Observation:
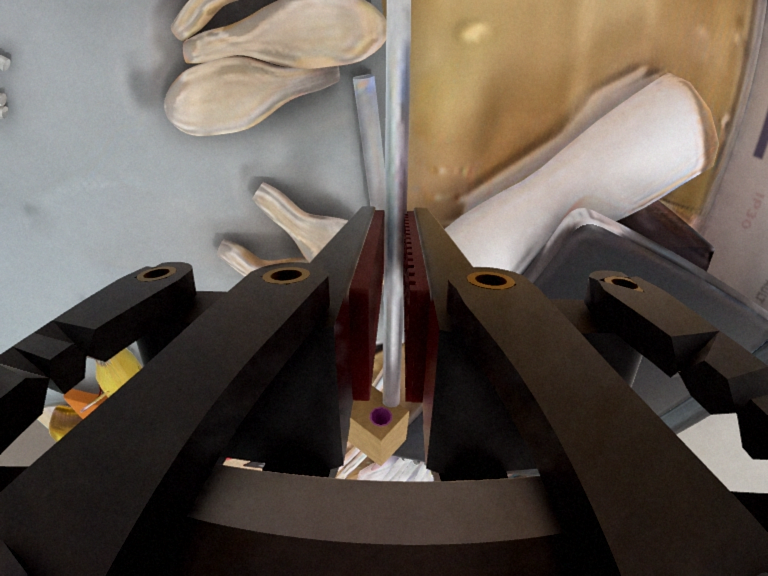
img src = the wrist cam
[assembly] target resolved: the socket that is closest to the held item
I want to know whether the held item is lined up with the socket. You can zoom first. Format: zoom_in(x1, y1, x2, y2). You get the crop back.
zoom_in(330, 330, 460, 460)
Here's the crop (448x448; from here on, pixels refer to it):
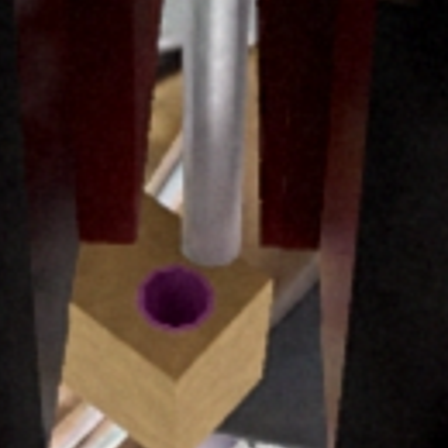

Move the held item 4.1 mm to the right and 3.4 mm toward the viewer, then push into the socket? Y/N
No. That move goes the wrong way. Tilt the held item's back end 15° toward the viewer, pivoting on its leading end. Shift the held item 4.1 mm to the left and 3.4 mm toward the viewer. Then push it straight in.

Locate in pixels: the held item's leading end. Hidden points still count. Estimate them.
(210, 247)

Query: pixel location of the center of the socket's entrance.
(175, 298)

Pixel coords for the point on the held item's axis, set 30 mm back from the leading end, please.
(216, 41)

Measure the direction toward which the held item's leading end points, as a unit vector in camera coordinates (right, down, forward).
[-0.01, 0.89, 0.45]

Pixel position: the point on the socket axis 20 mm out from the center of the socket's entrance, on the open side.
(175, 211)

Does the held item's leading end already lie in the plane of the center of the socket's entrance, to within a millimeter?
no

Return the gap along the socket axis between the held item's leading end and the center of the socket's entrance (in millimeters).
6.7 mm

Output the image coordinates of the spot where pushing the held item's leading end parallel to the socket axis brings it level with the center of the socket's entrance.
(209, 275)
